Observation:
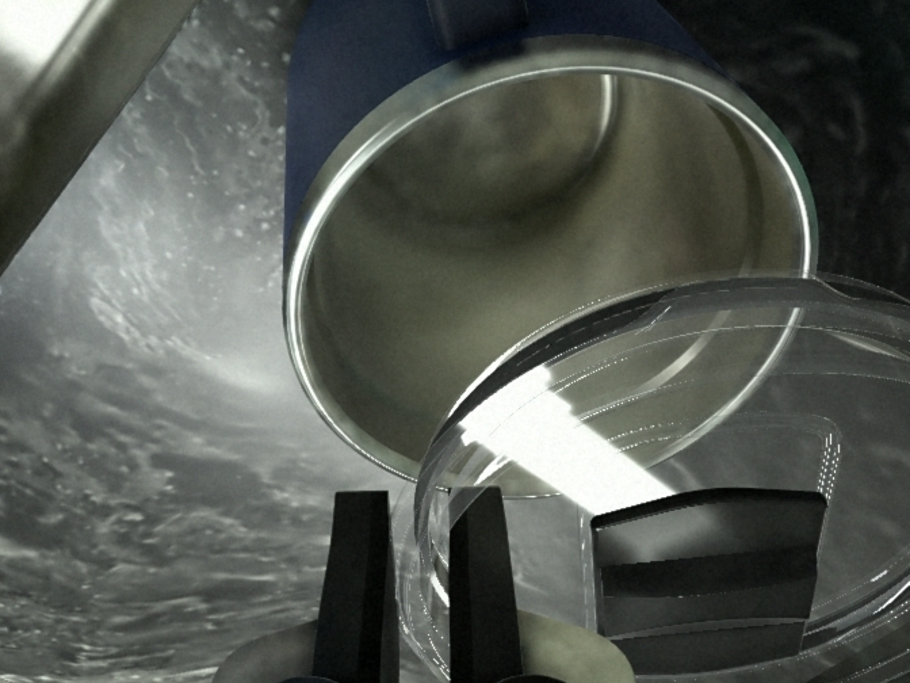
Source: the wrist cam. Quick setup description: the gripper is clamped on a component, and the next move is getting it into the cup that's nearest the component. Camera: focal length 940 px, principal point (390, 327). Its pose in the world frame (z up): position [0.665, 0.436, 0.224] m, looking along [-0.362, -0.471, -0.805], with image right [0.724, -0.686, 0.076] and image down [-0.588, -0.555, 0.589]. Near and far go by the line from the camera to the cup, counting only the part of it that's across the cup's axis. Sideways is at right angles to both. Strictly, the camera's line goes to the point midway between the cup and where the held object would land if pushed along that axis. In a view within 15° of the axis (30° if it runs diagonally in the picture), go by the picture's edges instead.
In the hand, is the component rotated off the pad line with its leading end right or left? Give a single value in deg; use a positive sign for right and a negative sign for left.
-1

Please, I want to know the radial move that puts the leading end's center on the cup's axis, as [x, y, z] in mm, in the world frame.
[-4.5, 16.8, 0.0]

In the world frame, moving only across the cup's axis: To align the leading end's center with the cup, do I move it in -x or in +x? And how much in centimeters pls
-x, 0.5 cm

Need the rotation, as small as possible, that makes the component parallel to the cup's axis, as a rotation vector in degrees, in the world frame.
[1, 5, 0]

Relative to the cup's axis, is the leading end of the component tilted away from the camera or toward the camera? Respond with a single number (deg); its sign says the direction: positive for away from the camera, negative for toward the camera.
-1

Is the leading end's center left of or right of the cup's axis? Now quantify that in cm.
right, 1.0 cm

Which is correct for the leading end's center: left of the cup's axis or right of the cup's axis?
right

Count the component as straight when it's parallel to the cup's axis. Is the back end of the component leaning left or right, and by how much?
Left, 5°

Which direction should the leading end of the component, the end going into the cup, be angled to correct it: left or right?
left

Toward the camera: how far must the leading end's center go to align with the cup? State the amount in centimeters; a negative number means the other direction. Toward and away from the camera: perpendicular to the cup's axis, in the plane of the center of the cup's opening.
1.4

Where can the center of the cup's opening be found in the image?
(551, 315)

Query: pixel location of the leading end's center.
(692, 488)

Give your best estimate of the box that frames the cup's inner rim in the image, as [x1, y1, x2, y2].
[301, 76, 800, 491]

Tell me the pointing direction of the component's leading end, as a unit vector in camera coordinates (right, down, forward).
[0.00, -0.63, 0.77]

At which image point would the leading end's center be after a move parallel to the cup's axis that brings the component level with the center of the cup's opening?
(630, 354)
